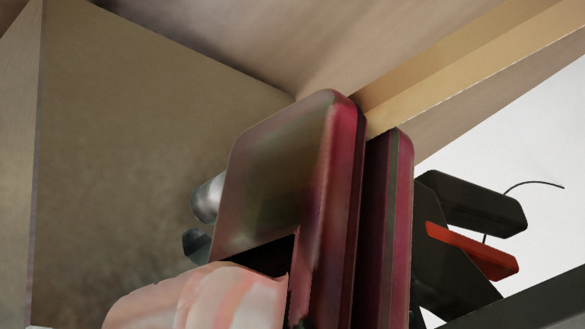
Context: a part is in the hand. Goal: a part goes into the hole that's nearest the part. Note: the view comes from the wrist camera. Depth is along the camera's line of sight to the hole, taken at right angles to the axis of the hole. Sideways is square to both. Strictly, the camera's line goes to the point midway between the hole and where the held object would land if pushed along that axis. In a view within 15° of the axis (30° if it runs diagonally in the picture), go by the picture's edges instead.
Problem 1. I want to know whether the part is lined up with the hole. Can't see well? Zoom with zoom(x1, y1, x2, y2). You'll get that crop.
zoom(70, 149, 250, 329)
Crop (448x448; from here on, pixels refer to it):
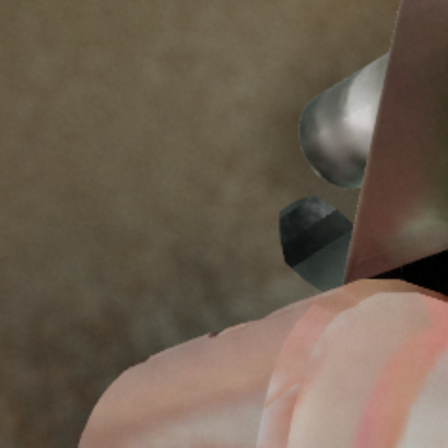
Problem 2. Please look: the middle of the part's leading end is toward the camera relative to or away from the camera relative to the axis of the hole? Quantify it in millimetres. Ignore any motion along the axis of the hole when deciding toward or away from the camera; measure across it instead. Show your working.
Leading end at (334, 144), hole at (321, 243)
Gap along the axis ≈ 11.2 mm
Pushed straight in, it lands at (238, 211)
Its miss has a component of 50.7 px toward the camera
Scale that way ≈ 10.1 px/mm
Offset = 50.7 / 10.1 = 5.0 mm
=> toward, 5.0 mm
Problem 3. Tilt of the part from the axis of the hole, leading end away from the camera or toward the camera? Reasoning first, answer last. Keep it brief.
If it were straight, the part would be seen about 47° from end-on
It's seen about 43° from end-on
Its tail end leans 47 - 43 = 4° toward the camera, so its leading end points away from the camera
=> away
